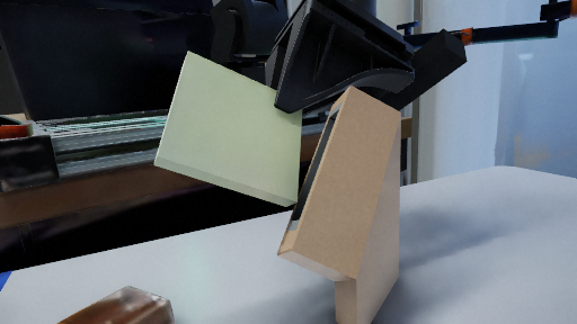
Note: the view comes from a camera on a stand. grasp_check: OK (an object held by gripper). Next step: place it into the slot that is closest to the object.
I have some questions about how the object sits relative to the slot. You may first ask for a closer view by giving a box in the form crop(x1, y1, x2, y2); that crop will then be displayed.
crop(130, 0, 420, 290)
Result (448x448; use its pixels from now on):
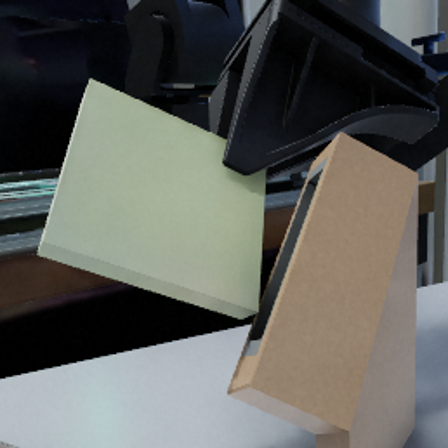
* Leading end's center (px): [255, 234]
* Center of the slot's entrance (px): [287, 251]
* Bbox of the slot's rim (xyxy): [248, 168, 322, 341]
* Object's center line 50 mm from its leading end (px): [137, 195]
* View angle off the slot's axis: 77.4°
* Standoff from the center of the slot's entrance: 0.0112 m
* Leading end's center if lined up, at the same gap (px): [261, 238]
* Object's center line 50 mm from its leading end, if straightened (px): [142, 178]
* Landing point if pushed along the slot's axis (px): [279, 246]
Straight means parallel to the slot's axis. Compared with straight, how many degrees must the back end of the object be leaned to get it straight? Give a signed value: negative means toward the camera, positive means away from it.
+13.2°
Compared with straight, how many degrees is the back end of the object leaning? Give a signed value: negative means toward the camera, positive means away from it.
-13.2°
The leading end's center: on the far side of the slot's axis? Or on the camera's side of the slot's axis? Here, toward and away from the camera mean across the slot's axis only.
Far side
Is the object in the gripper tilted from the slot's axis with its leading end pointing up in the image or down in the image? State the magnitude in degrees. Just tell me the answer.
Up, 7.5°
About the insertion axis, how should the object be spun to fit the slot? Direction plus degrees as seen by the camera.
CW 9.9°
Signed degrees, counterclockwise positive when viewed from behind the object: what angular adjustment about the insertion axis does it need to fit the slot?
-9.9
